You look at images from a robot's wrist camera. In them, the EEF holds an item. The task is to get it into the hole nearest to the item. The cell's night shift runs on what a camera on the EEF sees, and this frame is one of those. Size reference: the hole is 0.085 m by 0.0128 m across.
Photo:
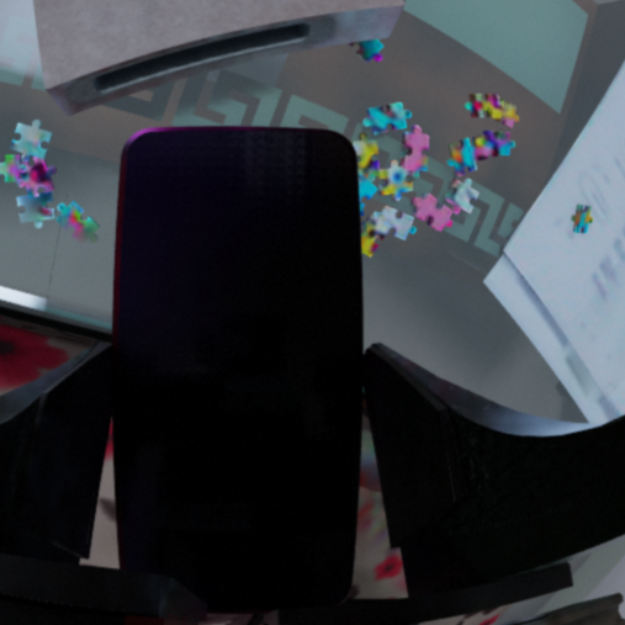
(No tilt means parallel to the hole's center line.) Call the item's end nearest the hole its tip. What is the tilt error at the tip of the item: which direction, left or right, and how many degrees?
Right, 16.5°
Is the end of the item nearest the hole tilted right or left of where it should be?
right
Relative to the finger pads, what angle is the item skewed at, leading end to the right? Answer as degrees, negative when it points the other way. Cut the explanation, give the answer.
0.5
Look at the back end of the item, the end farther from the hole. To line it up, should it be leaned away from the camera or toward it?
Away
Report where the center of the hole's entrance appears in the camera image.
(202, 54)
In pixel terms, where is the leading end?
(239, 128)
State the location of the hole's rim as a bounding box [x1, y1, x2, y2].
[93, 24, 308, 92]
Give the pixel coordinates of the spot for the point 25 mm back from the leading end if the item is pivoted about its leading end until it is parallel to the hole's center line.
(260, 192)
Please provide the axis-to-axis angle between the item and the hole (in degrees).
16.9
